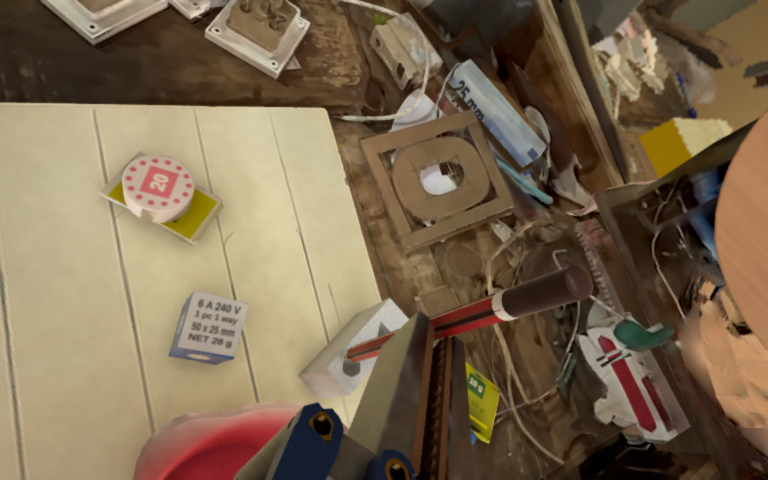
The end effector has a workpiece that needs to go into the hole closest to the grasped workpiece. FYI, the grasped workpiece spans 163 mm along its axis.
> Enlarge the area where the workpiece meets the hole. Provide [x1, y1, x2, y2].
[280, 290, 380, 390]
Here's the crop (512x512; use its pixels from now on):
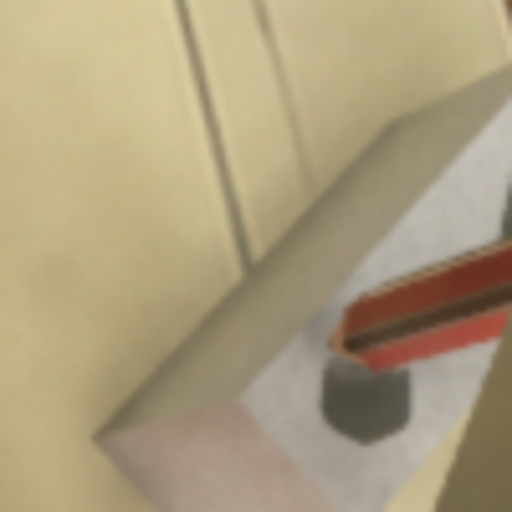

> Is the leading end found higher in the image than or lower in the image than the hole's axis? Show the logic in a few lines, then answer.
Leading end at (329, 345), hole at (367, 391)
Gap along the axis ≈ 0.9 mm
Pushed straight in, it lands at (326, 346)
Its miss has a component of 54.6 px up in the image
Scale that way ≈ 9.94 px/mm
Offset = 54.6 / 9.94 = 5.5 mm
=> Higher

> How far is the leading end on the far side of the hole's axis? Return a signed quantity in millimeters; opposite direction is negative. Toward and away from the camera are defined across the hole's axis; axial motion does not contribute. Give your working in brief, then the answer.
Leading end at (329, 345), hole at (367, 391)
Gap along the axis ≈ 0.9 mm
Pushed straight in, it lands at (326, 346)
Its miss has a component of 29.6 px toward the camera
Scale that way ≈ 8.95 px/mm
Offset = 29.6 / 8.95 = 3.3 mm
=> -3.3

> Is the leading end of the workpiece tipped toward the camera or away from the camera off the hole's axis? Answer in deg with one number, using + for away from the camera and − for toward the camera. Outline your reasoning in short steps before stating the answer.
Leading end at (329, 345)
30 mm back along its center line: (431, 312)
If it were straight, that would be at (453, 308)
The difference has a component of 22.0 px toward the camera
At about 9.8 px/mm, that's 22.0 / 9.8 = 2.2 mm
Its back end leans asin(2.2 / 30) = 4° that way, so its leading end points away from the camera
=> 4

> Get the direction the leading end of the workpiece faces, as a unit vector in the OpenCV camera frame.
[-0.39, 0.33, 0.86]
